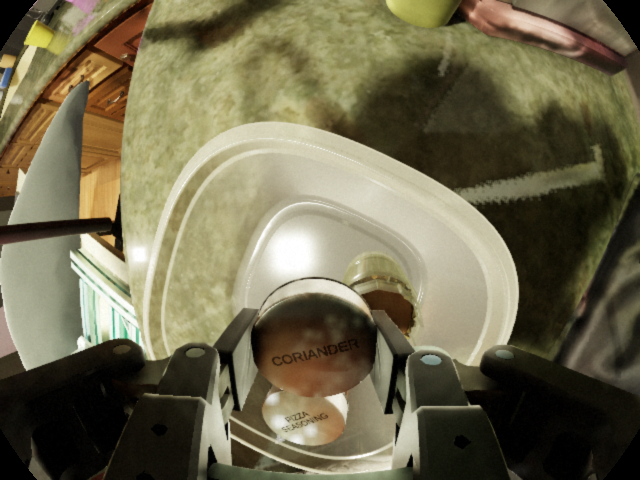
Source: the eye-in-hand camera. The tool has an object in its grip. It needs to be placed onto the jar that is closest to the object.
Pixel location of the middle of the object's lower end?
[315, 331]

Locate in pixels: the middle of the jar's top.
[378, 330]

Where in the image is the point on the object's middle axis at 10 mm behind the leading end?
[315, 345]

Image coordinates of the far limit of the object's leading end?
[309, 375]

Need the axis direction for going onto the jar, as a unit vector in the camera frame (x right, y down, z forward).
[0.18, -0.11, 0.98]

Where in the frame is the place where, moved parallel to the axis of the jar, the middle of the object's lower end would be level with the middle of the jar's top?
[319, 322]

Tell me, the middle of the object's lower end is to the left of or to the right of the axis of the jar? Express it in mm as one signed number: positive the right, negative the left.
-24.3

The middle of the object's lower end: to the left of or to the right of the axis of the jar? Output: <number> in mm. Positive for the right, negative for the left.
-24.3

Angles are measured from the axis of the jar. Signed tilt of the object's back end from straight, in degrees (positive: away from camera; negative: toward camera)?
+2°

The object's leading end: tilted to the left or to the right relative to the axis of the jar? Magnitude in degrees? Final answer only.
left, 11°
